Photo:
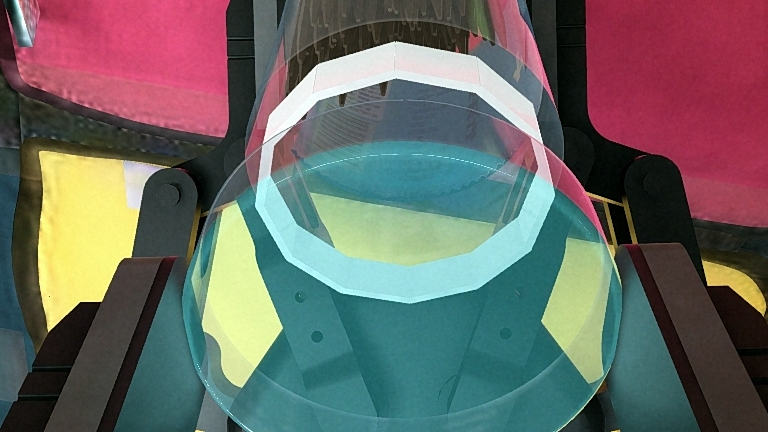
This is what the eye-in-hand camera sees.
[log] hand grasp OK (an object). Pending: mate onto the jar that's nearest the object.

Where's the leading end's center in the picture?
x=401, y=280
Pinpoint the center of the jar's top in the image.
x=403, y=201
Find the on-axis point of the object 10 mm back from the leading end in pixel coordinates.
x=401, y=330
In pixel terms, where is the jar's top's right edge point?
x=552, y=202
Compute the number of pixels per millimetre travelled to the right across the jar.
6.2
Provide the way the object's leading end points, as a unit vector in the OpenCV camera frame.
[0.01, -0.55, 0.84]
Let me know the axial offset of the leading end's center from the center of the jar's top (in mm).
22.8 mm
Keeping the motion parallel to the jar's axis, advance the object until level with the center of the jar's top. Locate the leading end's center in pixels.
x=401, y=178
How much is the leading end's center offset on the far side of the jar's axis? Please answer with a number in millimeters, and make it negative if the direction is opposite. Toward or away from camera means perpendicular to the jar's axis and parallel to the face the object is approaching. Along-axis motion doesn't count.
-4.7
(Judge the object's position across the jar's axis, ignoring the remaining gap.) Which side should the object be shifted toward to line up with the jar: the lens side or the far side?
the far side
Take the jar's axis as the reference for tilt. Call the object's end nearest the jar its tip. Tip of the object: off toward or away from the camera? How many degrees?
Away, 7°
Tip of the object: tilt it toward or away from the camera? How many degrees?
Toward, 7°
